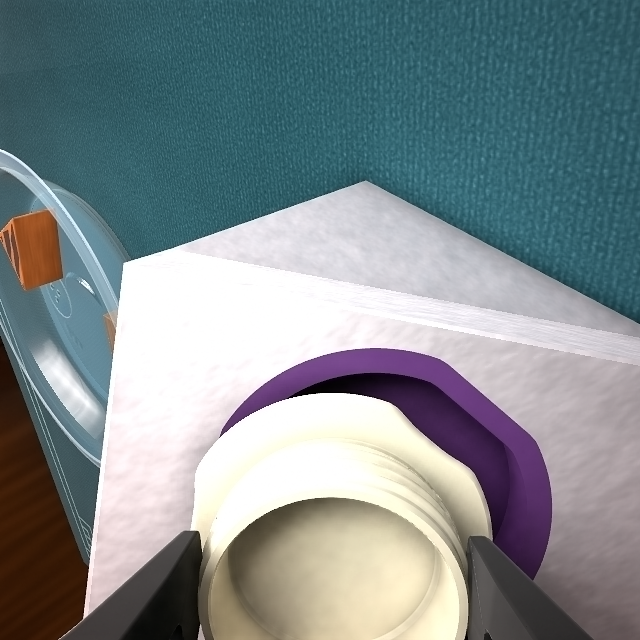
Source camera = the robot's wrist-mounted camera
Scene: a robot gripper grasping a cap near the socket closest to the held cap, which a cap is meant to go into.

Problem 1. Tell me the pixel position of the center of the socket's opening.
(373, 517)
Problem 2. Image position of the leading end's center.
(334, 537)
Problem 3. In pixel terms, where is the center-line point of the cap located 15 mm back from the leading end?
(333, 584)
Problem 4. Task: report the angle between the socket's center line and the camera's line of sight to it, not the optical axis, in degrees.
31°
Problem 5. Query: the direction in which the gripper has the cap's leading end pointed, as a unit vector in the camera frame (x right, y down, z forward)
[0.03, -0.20, 0.98]
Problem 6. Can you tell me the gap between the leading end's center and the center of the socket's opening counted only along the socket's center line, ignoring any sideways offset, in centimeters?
0.73 cm
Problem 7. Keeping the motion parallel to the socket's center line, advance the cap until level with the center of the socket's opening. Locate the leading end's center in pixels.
(334, 518)
